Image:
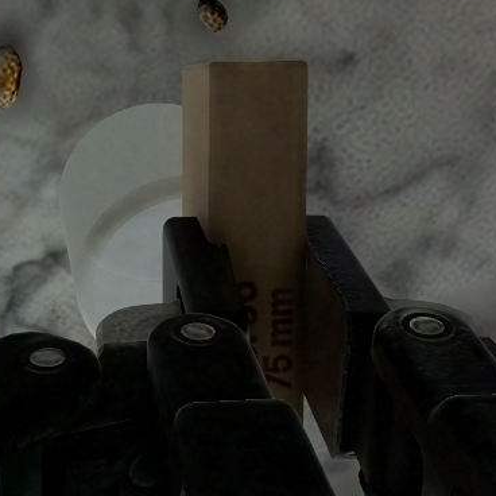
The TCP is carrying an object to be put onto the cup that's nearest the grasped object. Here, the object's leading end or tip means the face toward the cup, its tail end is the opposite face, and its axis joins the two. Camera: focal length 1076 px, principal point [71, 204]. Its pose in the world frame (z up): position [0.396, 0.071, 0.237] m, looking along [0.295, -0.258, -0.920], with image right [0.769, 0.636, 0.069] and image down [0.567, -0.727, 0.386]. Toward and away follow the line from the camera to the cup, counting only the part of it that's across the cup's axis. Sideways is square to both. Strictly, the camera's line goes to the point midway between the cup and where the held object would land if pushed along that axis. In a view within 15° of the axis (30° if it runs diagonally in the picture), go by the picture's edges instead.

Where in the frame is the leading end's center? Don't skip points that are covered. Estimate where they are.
[223, 286]
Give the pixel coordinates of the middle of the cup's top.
[188, 286]
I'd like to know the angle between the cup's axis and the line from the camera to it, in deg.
29°
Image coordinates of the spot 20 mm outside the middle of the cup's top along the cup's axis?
[207, 336]
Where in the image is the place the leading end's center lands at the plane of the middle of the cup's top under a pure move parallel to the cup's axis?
[195, 221]
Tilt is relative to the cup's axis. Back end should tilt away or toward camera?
away
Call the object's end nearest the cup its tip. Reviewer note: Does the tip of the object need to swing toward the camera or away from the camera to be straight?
The tip needs to swing 16° toward the camera.
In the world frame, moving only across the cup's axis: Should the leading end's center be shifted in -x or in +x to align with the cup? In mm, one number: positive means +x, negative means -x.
8.4
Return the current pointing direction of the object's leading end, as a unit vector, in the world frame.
[0.19, -0.22, -0.96]
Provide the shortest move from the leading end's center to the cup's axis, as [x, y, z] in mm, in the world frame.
[8.4, -11.2, 0.0]
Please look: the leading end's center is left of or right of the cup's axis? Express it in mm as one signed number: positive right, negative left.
5.9
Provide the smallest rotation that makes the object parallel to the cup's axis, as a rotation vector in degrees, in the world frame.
[13, 11, 0]
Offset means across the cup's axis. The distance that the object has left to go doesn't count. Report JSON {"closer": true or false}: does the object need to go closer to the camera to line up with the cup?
{"closer": false}
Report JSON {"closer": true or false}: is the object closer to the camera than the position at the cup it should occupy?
{"closer": true}
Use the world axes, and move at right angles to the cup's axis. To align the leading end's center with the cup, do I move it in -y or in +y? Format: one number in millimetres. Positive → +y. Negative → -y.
-11.2
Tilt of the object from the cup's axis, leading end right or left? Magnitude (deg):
left, 6°
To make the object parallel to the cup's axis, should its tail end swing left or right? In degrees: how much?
left, 6°
